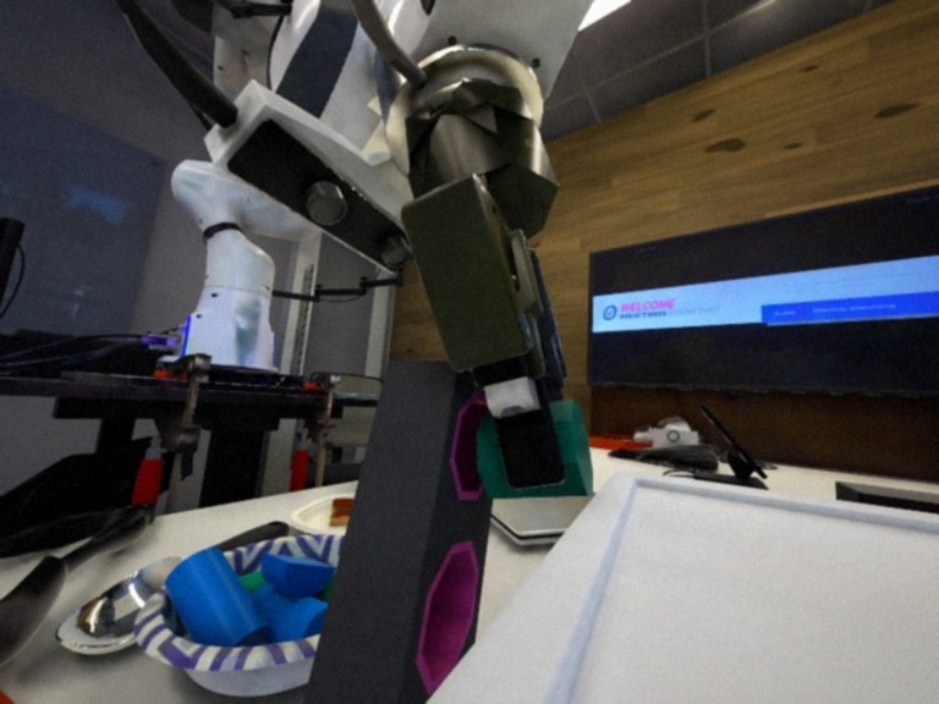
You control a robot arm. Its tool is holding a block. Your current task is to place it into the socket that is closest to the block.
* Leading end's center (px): (493, 454)
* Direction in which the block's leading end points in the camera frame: [-0.90, 0.20, 0.40]
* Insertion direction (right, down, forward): [-0.90, 0.00, 0.43]
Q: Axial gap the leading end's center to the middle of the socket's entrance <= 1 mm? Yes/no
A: No
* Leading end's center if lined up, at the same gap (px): (492, 446)
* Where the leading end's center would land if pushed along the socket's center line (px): (478, 452)
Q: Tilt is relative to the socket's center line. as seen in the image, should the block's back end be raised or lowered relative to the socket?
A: it should be lowered.
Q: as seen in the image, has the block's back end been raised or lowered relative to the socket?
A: it's been raised.
